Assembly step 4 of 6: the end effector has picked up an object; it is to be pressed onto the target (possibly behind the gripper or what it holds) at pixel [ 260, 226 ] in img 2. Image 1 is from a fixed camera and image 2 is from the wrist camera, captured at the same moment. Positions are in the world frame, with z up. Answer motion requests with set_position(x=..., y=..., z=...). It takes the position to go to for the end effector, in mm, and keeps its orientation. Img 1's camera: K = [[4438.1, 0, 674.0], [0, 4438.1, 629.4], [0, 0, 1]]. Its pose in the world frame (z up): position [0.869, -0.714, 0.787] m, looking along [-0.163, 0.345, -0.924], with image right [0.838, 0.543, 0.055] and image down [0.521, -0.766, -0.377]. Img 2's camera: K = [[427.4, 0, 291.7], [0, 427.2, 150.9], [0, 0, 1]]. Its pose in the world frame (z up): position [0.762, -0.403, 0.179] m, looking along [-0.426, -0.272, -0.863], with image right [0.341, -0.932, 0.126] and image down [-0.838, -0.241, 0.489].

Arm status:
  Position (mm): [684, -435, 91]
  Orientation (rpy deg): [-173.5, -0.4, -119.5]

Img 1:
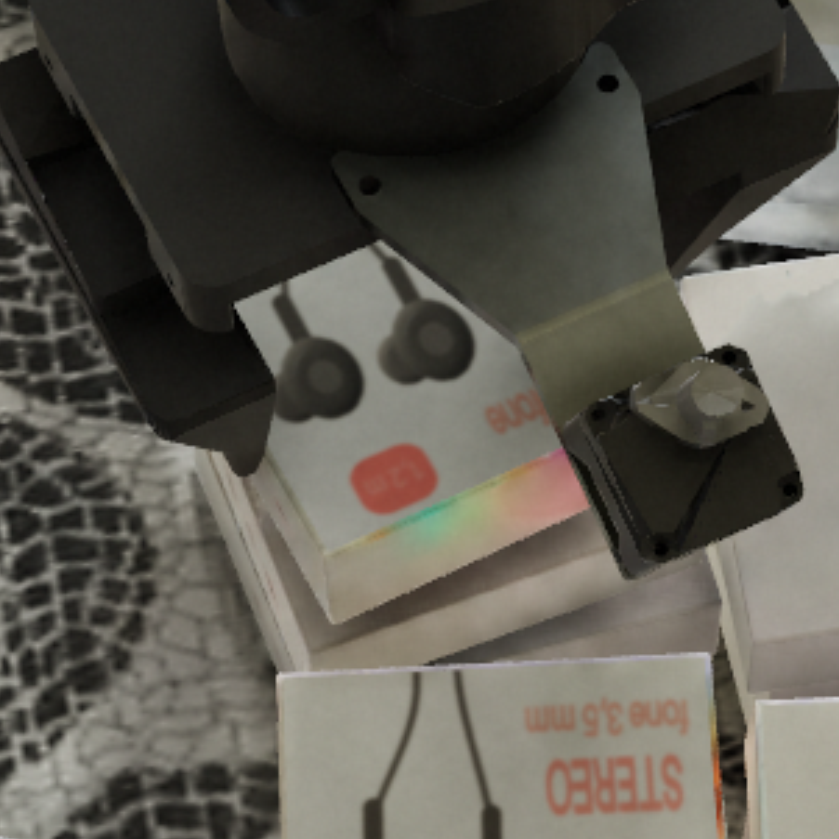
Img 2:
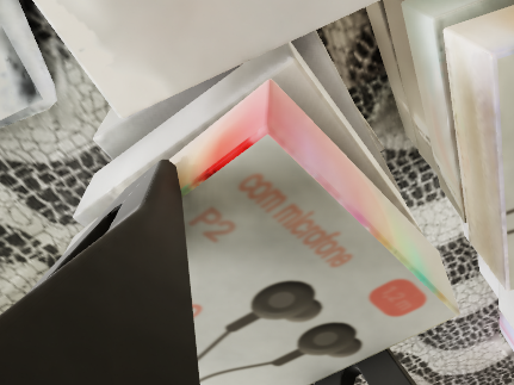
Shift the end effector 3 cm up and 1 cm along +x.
set_position(x=694, y=-435, z=121)
